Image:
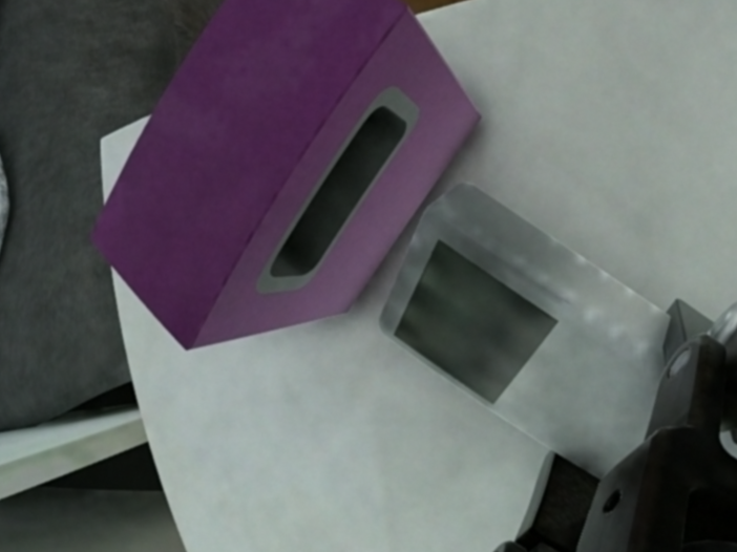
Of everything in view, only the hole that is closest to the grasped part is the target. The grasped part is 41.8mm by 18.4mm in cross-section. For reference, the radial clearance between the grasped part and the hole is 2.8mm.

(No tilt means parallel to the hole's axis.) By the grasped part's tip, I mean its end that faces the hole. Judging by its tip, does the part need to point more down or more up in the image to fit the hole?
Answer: up
